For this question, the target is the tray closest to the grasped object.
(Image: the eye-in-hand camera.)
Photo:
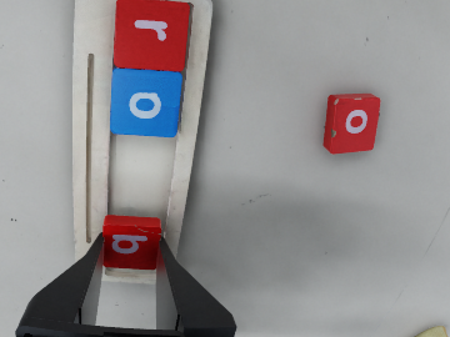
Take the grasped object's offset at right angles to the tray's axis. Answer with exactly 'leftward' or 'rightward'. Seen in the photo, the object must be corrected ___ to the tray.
rightward
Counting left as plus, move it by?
-3 mm
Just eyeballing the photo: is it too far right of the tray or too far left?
It's too far left.
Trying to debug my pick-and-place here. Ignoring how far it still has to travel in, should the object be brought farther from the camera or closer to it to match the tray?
Closer
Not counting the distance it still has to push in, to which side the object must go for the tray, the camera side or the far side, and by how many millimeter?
To the camera side, 17 mm.
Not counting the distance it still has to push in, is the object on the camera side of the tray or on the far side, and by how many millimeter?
On the far side, 17 mm.
